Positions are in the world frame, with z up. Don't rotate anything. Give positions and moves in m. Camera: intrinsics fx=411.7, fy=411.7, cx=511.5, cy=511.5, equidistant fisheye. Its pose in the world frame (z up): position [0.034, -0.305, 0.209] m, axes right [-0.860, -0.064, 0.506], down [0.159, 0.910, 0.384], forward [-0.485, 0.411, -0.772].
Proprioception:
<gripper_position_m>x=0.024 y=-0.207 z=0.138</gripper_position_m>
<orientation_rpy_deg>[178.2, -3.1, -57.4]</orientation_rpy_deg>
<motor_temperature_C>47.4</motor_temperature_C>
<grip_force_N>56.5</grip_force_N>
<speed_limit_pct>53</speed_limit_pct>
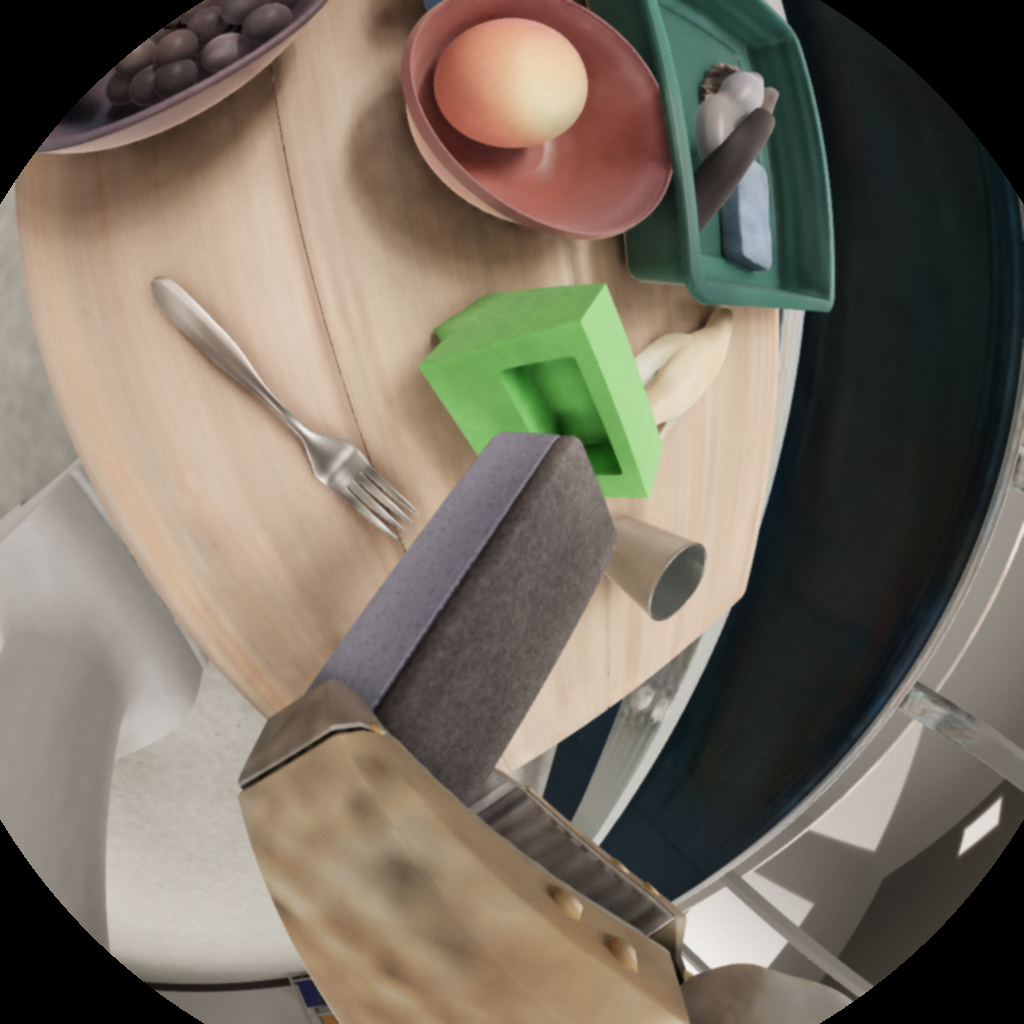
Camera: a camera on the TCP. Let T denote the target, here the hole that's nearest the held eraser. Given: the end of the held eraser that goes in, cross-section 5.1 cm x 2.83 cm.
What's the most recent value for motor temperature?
47.4 C

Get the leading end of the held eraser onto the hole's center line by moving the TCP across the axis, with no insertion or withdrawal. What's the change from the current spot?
x=0.007 y=-0.001 z=-0.008

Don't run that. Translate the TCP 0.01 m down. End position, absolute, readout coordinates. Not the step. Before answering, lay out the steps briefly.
Now at x=0.024 y=-0.207 z=0.138
Move by x=0.000 y=0.000 z=-0.010
x: 0.024 + 0.000 = 0.024
y: -0.207 + 0.000 = -0.207
z: 0.138 - 0.010 = 0.128
So: x=0.024 y=-0.207 z=0.128
